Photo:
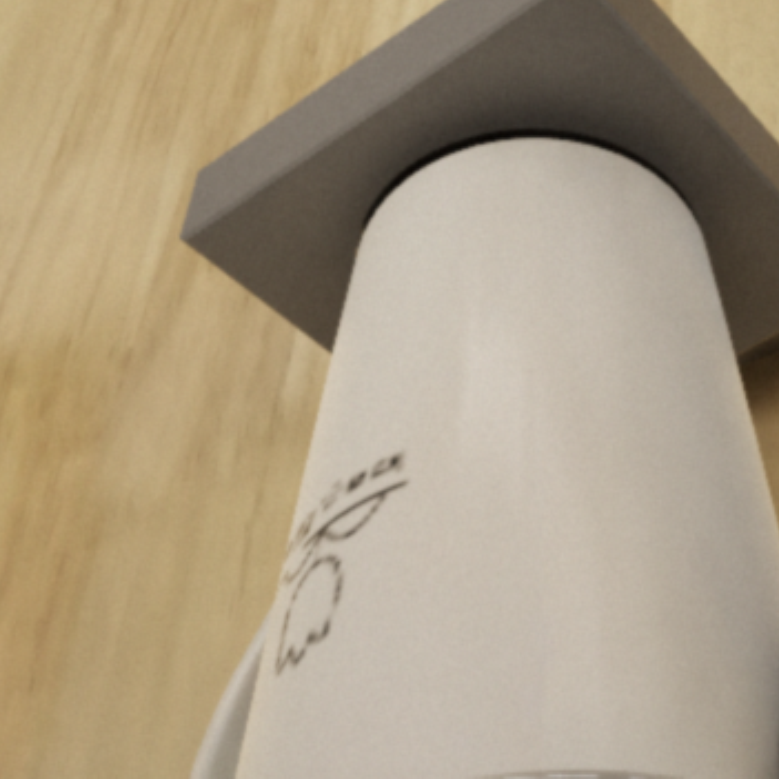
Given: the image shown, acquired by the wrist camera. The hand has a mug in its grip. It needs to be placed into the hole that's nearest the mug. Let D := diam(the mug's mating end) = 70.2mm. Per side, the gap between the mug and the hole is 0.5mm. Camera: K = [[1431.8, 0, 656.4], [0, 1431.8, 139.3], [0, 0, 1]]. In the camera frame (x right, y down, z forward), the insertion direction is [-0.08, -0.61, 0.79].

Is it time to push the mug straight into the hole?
Not yet. Shift the mug 7.9 mm farther from the camera. Then slide it straight in.
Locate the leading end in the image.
[533, 266]
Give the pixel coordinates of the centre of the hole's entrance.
[531, 267]
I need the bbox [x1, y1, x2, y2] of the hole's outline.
[355, 130, 703, 385]
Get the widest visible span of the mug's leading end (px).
337 px
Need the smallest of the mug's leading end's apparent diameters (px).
247 px
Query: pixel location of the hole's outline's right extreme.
[704, 263]
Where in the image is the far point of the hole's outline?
[533, 386]
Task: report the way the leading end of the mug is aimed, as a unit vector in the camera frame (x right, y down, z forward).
[-0.08, -0.61, 0.79]
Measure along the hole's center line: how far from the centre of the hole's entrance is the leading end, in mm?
8.4 mm
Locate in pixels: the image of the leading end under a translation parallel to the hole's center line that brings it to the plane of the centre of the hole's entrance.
[533, 237]
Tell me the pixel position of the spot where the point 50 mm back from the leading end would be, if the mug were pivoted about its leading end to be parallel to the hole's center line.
[535, 466]
